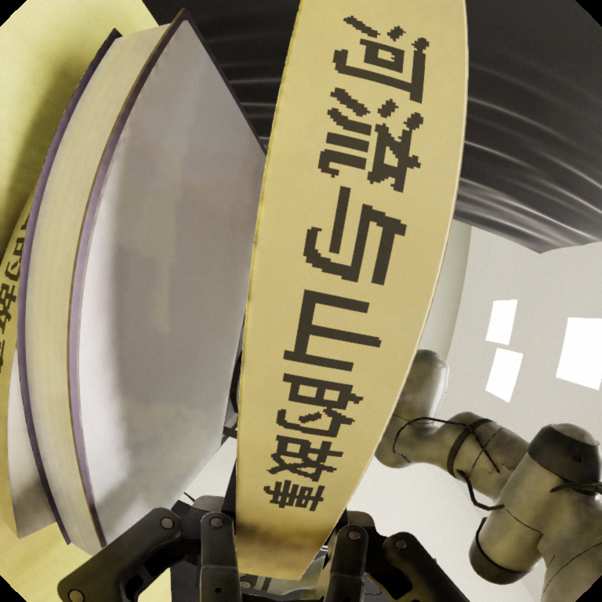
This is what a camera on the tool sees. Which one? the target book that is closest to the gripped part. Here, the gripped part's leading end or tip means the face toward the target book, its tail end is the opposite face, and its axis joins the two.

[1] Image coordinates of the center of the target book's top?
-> (195, 340)
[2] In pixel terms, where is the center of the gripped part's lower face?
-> (278, 320)
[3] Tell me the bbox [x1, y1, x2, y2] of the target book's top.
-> [119, 19, 279, 574]
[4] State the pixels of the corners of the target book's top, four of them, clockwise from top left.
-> (185, 19), (279, 176), (221, 445), (119, 574)
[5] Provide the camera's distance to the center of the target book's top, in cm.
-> 15.1 cm
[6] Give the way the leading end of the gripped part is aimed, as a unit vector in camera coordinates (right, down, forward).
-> [-0.98, -0.17, 0.01]
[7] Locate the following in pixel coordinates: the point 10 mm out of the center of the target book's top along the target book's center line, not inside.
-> (212, 345)
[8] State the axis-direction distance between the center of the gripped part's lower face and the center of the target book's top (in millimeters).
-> 38.6 mm
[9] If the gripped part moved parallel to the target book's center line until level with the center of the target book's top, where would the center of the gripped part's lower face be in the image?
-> (213, 302)
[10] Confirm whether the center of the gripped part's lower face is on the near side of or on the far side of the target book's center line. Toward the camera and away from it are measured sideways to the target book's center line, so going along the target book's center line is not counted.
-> far side
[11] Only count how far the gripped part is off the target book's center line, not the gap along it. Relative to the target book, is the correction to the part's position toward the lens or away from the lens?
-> Toward the lens
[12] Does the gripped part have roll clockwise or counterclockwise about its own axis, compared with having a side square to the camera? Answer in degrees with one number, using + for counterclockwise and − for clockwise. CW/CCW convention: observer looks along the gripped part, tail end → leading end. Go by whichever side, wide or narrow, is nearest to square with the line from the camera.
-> 23
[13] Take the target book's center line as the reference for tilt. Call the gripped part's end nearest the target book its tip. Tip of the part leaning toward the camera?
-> Yes
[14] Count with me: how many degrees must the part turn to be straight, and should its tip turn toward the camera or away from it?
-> 5 degrees, away from the camera.
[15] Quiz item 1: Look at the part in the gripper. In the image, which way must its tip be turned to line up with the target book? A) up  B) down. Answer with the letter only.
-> A
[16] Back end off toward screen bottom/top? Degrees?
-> Toward screen top, 5°
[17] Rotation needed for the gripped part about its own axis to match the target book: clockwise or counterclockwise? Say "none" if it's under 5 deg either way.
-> clockwise
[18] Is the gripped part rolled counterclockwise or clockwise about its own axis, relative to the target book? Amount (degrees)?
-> counterclockwise, 14 deg
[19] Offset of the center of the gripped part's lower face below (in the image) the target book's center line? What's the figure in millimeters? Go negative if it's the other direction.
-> -22.0
